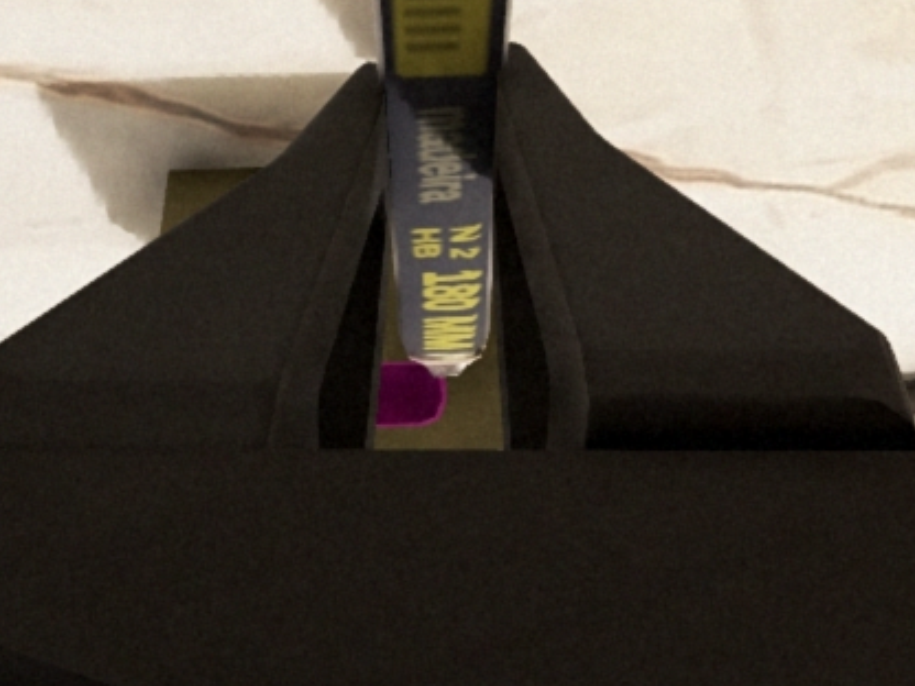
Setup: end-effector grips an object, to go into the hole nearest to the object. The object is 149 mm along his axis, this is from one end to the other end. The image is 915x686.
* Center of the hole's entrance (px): (393, 394)
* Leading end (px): (446, 372)
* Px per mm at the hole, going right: 6.0
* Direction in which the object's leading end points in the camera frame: [-0.05, 0.45, 0.89]
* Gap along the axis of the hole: 8.2 mm
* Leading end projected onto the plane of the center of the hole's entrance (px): (450, 393)
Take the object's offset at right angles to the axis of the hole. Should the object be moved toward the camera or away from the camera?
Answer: away from the camera
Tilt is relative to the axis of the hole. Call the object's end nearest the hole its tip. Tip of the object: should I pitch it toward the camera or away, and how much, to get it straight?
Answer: Toward, 4°
